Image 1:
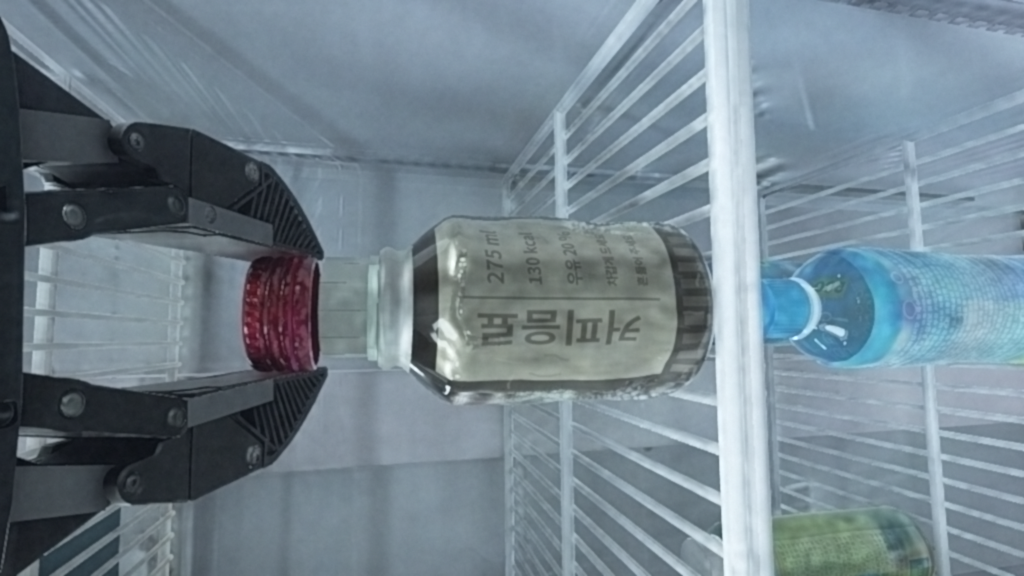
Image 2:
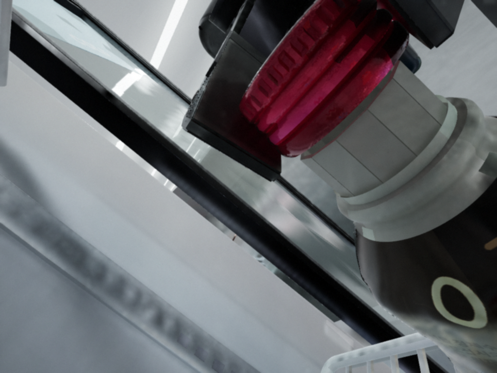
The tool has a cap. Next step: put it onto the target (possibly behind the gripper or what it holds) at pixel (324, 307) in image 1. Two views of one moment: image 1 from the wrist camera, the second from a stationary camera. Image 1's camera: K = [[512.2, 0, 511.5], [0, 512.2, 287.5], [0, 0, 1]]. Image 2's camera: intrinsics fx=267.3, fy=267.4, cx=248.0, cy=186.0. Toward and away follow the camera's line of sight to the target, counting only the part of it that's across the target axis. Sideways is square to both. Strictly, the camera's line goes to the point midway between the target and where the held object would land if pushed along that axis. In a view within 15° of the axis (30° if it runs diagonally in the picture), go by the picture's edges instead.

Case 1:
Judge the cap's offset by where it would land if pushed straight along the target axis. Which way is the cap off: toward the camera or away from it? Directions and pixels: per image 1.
Away from the camera, 3 mm.

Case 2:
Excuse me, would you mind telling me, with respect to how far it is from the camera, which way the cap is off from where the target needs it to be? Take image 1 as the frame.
Too far from the camera

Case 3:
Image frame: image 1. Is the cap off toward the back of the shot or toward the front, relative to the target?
Toward the back

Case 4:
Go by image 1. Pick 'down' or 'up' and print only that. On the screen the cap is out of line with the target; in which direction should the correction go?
up
